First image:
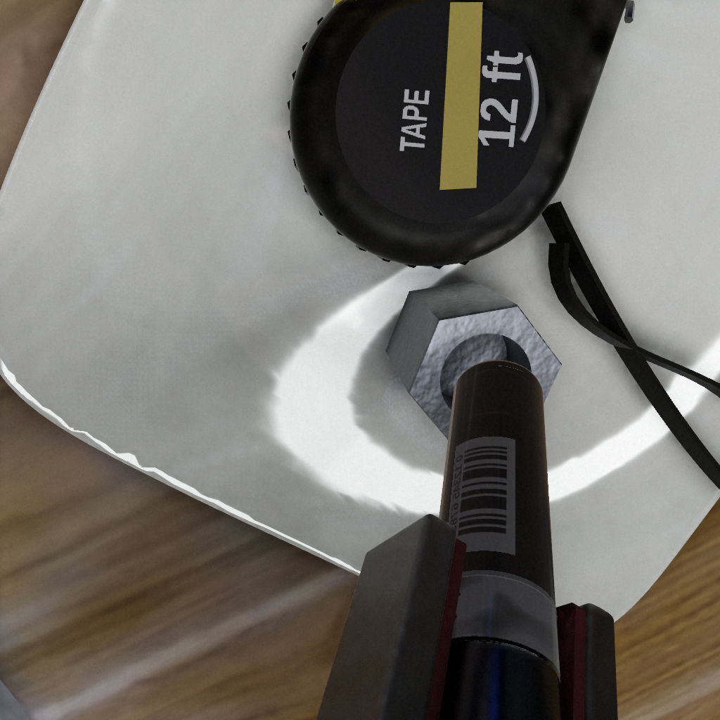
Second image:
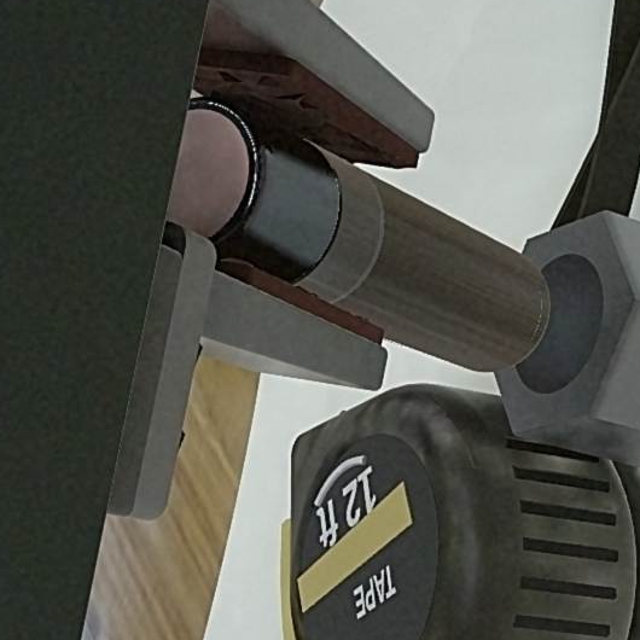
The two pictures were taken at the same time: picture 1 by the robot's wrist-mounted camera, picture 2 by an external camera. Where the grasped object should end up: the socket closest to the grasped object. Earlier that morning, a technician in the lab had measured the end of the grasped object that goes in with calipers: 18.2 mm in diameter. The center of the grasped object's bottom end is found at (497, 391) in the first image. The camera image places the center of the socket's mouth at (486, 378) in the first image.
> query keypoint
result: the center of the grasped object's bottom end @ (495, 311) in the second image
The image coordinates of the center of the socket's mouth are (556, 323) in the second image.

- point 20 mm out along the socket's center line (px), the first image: (514, 408)
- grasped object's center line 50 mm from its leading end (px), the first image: (491, 608)
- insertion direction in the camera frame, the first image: [-0.09, -0.26, 0.96]
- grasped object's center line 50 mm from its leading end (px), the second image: (316, 232)
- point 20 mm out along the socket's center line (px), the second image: (445, 291)
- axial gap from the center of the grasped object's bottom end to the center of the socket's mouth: 11 mm
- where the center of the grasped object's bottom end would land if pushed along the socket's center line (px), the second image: (555, 329)
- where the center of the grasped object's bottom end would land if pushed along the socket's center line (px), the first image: (483, 376)

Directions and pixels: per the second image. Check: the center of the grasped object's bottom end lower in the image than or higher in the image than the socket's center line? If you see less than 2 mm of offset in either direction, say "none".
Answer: none

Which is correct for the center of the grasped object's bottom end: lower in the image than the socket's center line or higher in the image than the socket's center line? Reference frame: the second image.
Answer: lower

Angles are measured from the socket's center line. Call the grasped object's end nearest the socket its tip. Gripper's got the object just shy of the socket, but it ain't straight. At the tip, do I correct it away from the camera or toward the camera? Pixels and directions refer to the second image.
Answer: Toward

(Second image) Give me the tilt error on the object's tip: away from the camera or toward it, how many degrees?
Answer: Away from the camera, 28°

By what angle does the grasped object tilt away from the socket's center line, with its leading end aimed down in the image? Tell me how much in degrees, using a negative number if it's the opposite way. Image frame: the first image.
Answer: -23

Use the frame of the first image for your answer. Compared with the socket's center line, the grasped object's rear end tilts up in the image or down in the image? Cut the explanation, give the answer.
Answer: down
